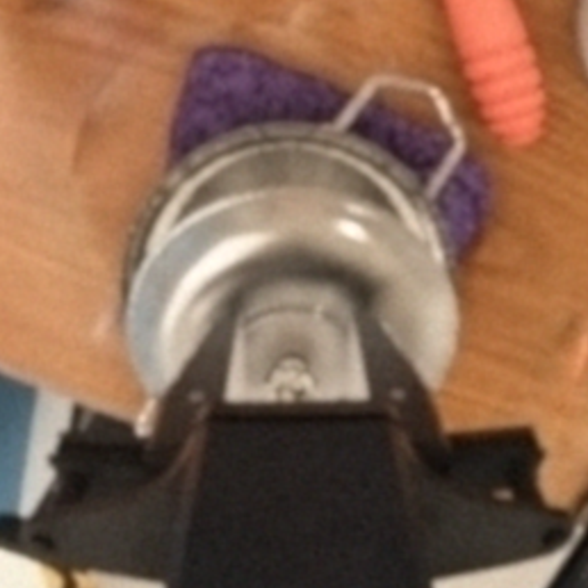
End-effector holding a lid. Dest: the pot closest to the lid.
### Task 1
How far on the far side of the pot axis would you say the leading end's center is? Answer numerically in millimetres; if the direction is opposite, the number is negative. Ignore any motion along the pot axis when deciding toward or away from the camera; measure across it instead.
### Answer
9.5
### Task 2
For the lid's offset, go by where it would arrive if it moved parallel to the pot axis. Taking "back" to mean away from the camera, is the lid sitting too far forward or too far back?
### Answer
too far back
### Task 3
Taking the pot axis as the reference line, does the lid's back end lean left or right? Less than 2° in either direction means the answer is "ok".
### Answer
ok
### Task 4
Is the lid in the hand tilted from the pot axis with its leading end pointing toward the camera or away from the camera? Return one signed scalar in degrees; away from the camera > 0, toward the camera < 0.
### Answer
-14
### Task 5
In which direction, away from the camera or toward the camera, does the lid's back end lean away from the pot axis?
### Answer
away
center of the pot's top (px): (287, 300)
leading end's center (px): (291, 343)
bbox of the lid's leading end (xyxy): [127, 185, 455, 457]
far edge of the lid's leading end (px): (291, 458)
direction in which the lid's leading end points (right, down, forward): [0.01, -0.40, 0.91]
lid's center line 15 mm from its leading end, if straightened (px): (291, 364)
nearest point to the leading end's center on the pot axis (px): (287, 312)
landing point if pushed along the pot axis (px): (291, 329)
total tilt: 14°
